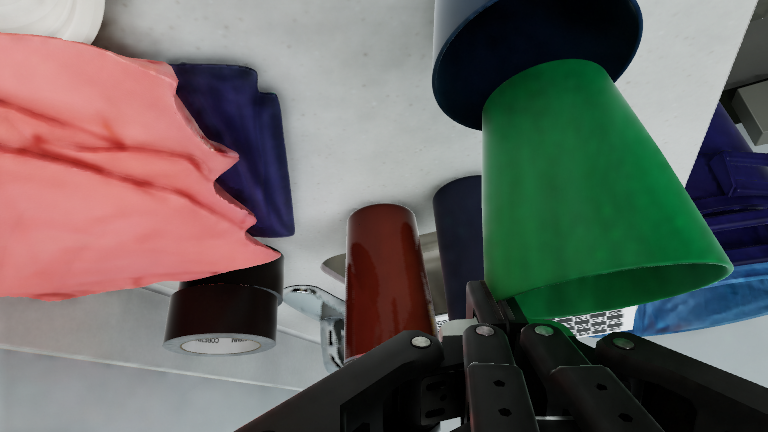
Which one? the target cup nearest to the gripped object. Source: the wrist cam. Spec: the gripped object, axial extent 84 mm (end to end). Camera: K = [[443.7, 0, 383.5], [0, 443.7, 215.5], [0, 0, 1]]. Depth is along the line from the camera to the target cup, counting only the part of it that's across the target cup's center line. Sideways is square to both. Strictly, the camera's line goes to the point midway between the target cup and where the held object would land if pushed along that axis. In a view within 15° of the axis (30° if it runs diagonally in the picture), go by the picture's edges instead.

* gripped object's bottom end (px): (542, 101)
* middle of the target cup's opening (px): (532, 69)
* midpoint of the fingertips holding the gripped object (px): (484, 303)
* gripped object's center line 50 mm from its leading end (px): (574, 209)
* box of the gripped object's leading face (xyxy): [481, 57, 608, 136]
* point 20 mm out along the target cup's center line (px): (544, 108)
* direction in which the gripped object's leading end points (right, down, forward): [-0.10, -0.92, 0.39]
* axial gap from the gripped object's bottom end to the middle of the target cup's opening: 4 mm
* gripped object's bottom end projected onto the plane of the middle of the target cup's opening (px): (540, 93)
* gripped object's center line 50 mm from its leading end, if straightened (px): (575, 204)

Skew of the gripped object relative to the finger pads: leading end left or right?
left

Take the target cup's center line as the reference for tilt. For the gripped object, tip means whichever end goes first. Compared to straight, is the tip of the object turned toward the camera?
Yes

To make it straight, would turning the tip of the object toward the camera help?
No

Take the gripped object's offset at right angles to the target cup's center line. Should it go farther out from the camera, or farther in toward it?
Farther in toward the camera, 16 mm.

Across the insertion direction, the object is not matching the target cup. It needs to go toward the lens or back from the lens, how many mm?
Toward the lens, 16 mm.
